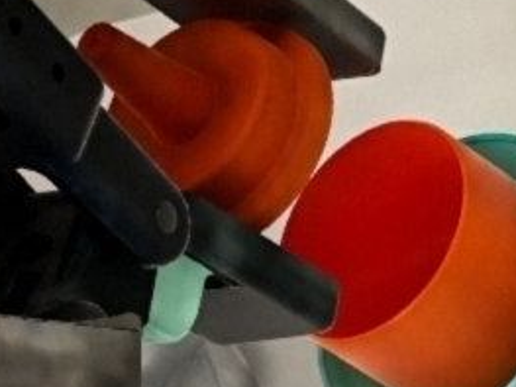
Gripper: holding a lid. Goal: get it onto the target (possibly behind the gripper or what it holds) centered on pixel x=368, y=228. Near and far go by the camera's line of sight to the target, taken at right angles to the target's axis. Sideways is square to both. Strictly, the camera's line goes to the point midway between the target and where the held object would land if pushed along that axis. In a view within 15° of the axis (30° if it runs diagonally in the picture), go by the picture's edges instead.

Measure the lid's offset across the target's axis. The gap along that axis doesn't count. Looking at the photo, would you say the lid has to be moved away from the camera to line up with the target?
No
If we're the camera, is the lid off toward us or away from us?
away from us
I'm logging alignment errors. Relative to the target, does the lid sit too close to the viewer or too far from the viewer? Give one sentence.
It sits too far from the viewer.
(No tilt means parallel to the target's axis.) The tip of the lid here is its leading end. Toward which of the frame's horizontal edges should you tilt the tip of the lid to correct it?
Toward the top edge
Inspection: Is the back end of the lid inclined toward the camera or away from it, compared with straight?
The back end is inclined 3° toward the camera.
